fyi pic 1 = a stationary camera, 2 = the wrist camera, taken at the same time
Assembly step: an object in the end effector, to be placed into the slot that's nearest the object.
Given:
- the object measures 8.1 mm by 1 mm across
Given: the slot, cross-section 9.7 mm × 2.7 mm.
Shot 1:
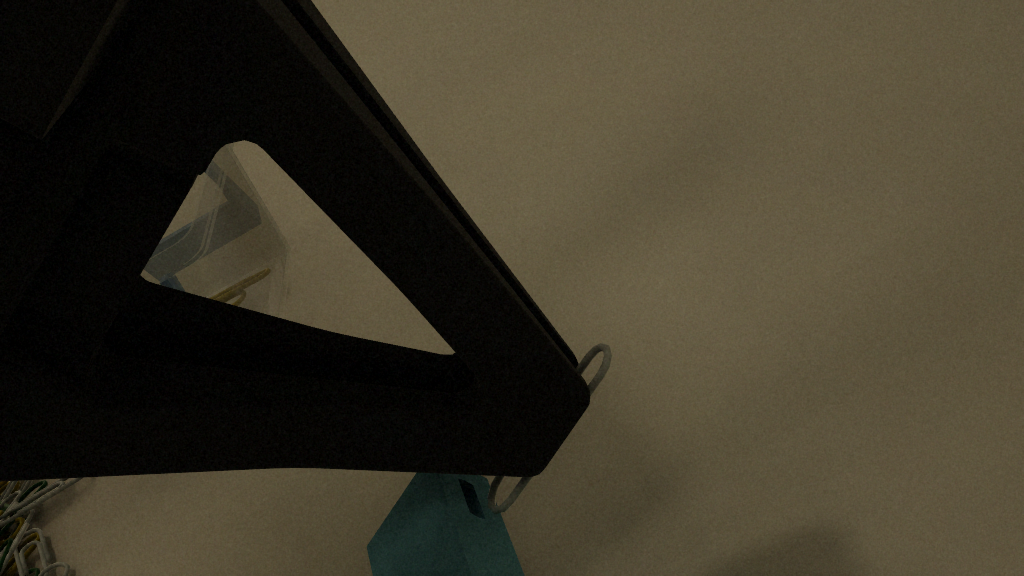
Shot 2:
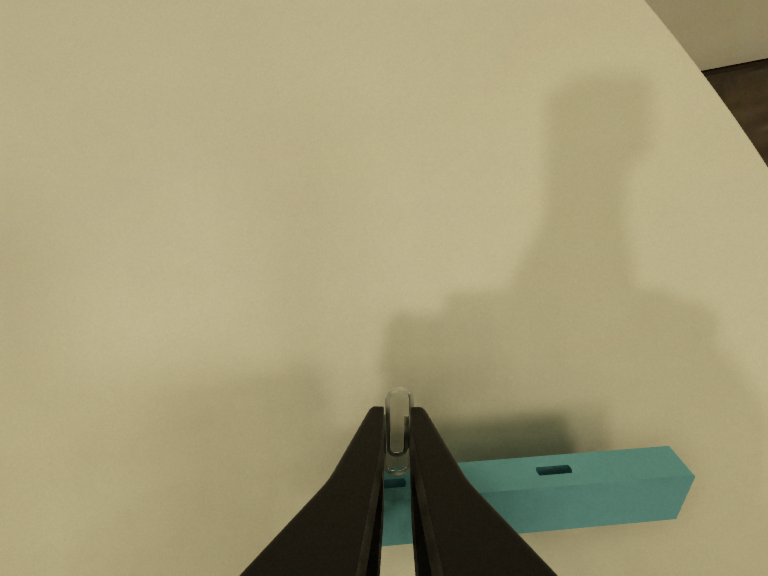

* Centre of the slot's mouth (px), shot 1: (471, 498)
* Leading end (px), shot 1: (489, 509)
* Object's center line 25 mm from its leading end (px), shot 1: (590, 368)
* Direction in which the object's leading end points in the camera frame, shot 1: [-0.55, 0.80, 0.22]
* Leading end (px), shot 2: (397, 474)
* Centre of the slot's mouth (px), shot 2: (387, 483)
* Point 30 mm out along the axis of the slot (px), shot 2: (386, 394)
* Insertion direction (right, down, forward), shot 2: [0.01, 0.89, 0.46]
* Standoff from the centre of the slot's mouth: 1 mm
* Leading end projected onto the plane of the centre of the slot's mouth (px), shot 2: (397, 476)
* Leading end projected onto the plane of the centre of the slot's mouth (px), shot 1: (486, 514)

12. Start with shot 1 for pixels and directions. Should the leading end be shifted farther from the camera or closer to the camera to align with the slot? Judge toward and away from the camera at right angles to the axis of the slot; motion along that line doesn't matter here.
Farther

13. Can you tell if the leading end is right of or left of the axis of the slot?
Right

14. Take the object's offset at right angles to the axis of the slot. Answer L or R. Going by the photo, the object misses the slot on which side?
R

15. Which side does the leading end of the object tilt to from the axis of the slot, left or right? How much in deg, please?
Left, 1°

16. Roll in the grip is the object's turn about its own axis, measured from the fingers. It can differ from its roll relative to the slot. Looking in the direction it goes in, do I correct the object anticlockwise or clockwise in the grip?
clockwise

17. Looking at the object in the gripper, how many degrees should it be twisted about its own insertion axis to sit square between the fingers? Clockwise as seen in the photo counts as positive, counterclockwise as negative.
5°

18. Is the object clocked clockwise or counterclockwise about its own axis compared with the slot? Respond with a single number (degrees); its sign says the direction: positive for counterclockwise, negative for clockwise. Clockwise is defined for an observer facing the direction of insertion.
-1
